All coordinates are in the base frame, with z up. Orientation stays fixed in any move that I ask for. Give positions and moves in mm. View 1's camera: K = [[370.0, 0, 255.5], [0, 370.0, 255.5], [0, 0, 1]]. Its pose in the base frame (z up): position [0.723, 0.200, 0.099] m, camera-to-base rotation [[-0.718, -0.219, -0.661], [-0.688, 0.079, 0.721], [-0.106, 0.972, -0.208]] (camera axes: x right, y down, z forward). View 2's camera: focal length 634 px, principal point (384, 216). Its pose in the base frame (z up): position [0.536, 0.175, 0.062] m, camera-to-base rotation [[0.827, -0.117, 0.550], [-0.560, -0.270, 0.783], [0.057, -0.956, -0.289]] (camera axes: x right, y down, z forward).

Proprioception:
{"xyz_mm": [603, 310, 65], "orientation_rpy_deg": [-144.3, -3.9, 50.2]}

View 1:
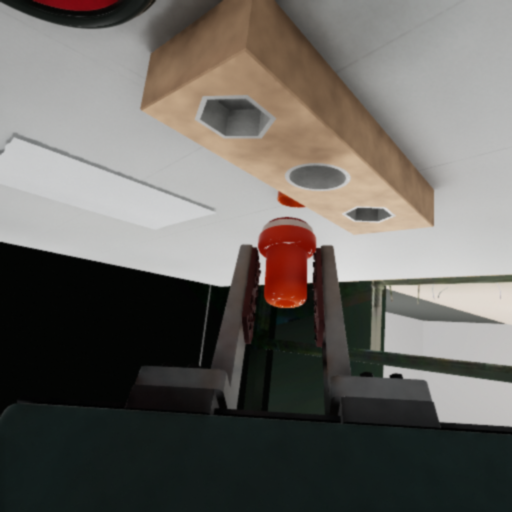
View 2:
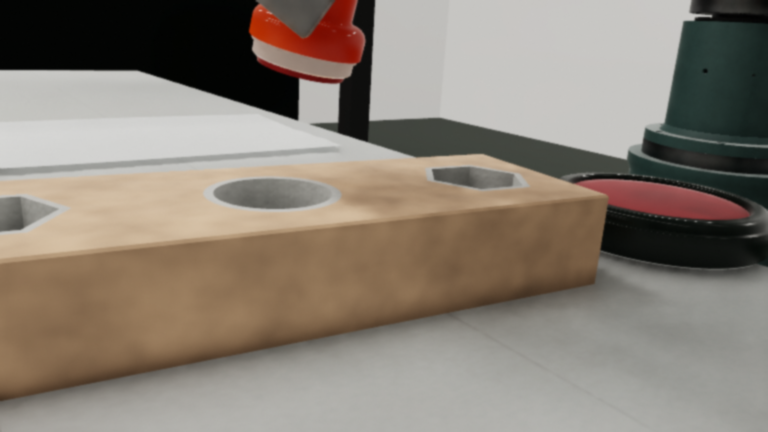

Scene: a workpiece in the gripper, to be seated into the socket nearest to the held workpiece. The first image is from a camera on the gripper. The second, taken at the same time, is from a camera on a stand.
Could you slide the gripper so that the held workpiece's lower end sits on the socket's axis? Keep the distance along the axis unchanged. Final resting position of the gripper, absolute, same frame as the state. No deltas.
[593, 303, 65]
